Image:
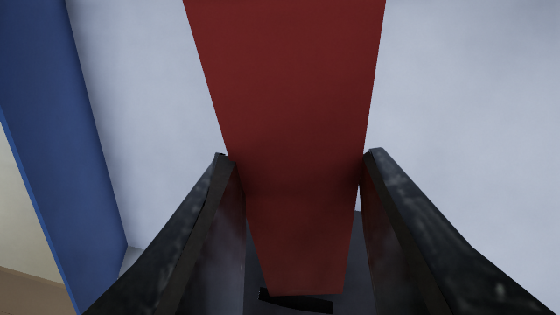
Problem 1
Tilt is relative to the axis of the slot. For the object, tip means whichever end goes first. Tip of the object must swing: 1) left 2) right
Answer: 1
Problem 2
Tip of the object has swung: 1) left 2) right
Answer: 2
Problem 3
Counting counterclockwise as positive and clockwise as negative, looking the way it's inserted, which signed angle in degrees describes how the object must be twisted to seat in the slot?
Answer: -9°
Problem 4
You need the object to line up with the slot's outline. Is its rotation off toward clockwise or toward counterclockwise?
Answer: It's off toward counterclockwise.
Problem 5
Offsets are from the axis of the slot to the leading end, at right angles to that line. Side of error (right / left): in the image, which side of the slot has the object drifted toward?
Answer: Right
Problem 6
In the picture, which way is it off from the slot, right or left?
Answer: right
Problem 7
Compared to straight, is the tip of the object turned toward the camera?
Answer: No
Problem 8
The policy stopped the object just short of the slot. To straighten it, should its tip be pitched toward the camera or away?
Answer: Its tip should be pitched toward the camera.
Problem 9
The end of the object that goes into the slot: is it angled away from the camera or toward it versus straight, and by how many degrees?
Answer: Away from the camera, 17°
